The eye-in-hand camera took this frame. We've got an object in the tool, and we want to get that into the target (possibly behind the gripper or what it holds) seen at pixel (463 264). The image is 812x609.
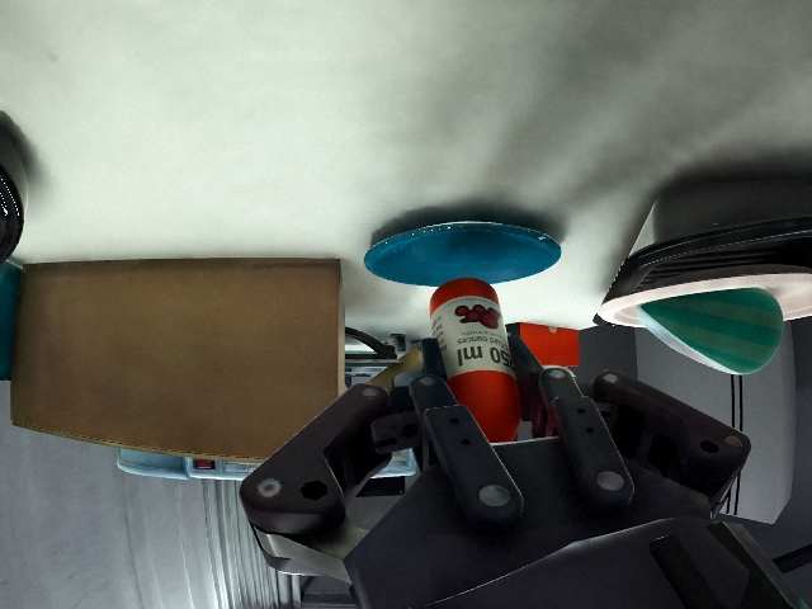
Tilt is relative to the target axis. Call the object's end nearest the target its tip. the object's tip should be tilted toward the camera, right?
yes

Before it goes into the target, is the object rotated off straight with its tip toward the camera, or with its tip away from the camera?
It's rotated with its tip away from the camera.
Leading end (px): [463, 299]
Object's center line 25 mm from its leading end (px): [469, 339]
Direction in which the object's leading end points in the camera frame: [-0.01, -0.73, 0.69]
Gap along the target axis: 17.5 mm
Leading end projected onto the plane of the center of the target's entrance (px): [461, 264]
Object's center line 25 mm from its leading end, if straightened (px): [465, 350]
